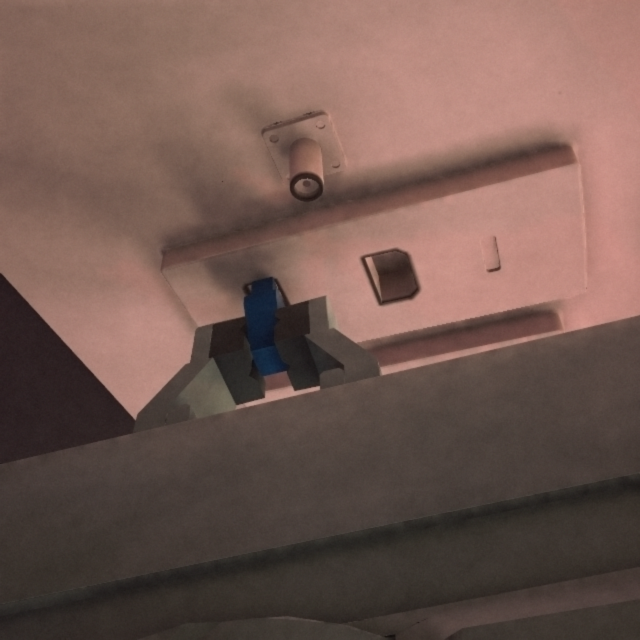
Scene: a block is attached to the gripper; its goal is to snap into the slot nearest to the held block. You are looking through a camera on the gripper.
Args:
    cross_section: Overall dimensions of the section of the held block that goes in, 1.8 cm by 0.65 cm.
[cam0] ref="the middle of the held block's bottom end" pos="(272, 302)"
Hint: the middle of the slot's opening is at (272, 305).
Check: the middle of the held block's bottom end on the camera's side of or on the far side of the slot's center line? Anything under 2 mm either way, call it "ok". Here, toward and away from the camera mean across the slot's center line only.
Camera's side
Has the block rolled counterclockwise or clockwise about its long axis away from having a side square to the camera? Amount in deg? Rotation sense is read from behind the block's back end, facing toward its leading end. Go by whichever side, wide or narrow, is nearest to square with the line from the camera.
20 degrees counterclockwise
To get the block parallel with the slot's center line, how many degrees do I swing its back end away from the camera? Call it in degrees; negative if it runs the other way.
+11
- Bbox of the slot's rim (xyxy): [246, 279, 296, 329]
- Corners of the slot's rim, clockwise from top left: (246, 286), (273, 279), (296, 323), (270, 329)
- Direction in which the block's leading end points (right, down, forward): [-0.04, -0.61, 0.79]
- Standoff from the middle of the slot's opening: 3 mm
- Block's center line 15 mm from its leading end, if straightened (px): (271, 342)
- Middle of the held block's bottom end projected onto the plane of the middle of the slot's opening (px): (272, 296)
